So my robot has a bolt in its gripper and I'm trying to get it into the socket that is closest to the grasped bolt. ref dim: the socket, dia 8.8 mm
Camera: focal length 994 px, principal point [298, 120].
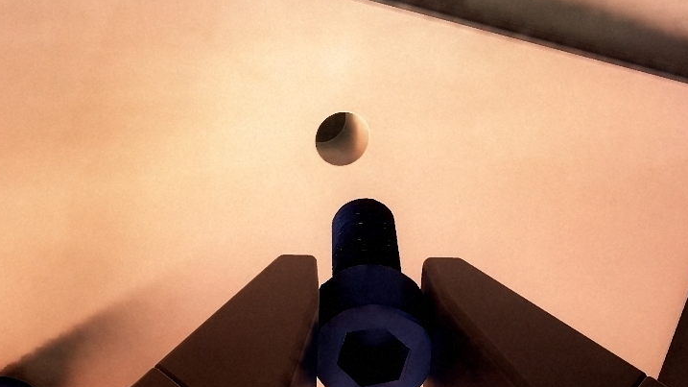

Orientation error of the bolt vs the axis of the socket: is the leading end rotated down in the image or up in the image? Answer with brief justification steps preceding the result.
Leading end at [363, 224]
20 mm back along its center line: [369, 311]
If it were straight, that would be at [416, 288]
The difference has a component of 21.9 px down in the image
At about 8.44 px/mm, that's 21.9 / 8.44 = 2.6 mm
Its back end leans asin(2.6 / 20) = 7° that way, so its leading end points up in the image
Answer: Up

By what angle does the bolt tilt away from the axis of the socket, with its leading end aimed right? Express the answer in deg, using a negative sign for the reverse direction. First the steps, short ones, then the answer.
Leading end at [363, 224]
20 mm back along its center line: [369, 311]
If it were straight, that would be at [416, 288]
The difference has a component of 44.1 px left
At about 8.78 px/mm, that's 44.1 / 8.78 = 5.0 mm
Its back end leans asin(5.0 / 20) = 14° that way, so its leading end points right
Answer: 14

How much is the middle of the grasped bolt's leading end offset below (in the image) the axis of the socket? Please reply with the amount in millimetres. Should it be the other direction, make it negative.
0.6

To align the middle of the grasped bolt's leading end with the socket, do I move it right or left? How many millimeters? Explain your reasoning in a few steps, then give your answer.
Leading end at [363, 224], socket at [342, 139]
Gap along the axis ≈ 36.6 mm
Pushed straight in, it lands at [298, 145]
Its miss has a component of 44.4 px left
Scale that way ≈ 5.95 px/mm
Offset = 44.4 / 5.95 = 7.5 mm
Answer: 7.5 mm right

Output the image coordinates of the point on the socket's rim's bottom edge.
[342, 165]

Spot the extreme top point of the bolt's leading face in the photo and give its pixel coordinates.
[363, 195]

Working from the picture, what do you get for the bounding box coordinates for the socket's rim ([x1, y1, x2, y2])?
[316, 112, 368, 164]

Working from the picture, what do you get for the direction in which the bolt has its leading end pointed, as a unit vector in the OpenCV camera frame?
[0.03, -0.38, 0.92]

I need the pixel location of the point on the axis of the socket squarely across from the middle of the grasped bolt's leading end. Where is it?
[418, 214]
